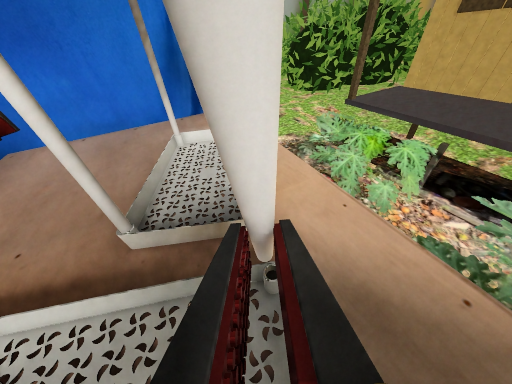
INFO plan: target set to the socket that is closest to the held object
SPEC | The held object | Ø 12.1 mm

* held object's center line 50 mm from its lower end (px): (261, 233)
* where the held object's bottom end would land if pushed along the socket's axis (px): (266, 273)
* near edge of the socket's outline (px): (273, 279)
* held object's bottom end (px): (264, 253)
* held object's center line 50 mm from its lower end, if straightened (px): (260, 204)
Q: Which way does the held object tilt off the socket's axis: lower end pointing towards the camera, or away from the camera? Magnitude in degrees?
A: away, 21°
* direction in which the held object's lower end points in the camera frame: [0.07, 0.48, 0.87]
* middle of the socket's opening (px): (272, 272)
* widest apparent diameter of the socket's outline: 15 px
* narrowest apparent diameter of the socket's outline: 14 px
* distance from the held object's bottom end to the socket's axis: 5 mm
